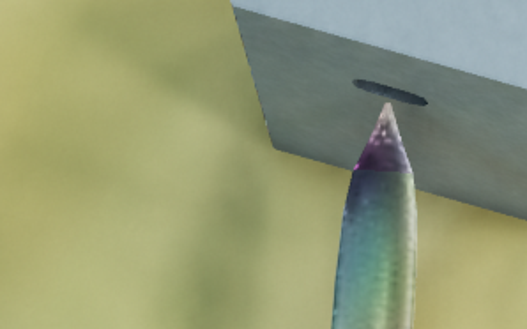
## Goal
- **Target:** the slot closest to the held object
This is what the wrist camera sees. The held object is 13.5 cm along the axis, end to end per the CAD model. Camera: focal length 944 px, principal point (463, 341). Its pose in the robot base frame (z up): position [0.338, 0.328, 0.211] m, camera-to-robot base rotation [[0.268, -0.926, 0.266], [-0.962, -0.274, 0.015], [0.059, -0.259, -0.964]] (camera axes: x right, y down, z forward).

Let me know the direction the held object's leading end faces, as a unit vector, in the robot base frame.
[0.97, 0.22, 0.02]
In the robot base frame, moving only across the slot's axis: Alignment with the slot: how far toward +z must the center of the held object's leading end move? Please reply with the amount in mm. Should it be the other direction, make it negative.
1.0
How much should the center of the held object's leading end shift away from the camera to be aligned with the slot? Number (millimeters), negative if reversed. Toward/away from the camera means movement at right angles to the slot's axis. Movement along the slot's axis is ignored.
-1.0
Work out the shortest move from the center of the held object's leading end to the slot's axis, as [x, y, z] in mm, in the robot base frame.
[0.0, 0.1, 1.0]
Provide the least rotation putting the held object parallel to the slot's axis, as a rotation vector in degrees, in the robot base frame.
[0, 1, -13]
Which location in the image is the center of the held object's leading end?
(388, 102)
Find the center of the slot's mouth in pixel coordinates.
(389, 92)
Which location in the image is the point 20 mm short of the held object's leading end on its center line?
(381, 196)
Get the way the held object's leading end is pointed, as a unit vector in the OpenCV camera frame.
[0.05, -0.97, 0.24]
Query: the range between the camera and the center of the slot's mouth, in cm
19.4 cm
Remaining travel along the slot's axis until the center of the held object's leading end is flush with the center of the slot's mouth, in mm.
1.7 mm
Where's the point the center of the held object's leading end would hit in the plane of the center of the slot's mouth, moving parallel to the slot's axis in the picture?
(390, 95)
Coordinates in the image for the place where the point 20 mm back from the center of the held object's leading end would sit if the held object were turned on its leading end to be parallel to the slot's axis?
(358, 191)
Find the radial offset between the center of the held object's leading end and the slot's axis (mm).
1.0
